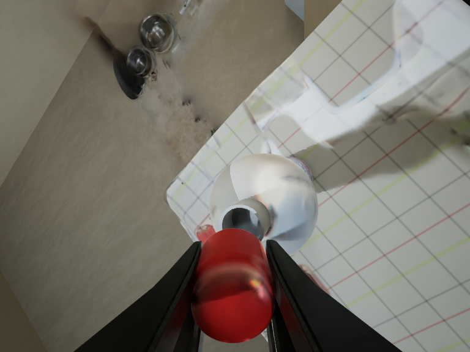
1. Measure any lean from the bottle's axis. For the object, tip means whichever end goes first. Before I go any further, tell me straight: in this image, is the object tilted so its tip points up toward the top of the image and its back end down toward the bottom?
Yes

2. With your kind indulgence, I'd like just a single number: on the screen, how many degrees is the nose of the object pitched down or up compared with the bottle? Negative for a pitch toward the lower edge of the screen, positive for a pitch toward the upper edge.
+4°

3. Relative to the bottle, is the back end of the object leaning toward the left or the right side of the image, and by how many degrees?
Toward the right side, 20 degrees

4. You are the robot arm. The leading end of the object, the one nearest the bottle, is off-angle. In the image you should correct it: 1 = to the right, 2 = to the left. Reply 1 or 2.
1

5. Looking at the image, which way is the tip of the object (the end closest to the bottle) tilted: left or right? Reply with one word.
left

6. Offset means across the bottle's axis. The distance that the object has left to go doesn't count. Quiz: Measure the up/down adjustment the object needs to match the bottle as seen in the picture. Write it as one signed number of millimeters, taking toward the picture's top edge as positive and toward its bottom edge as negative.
+10 mm
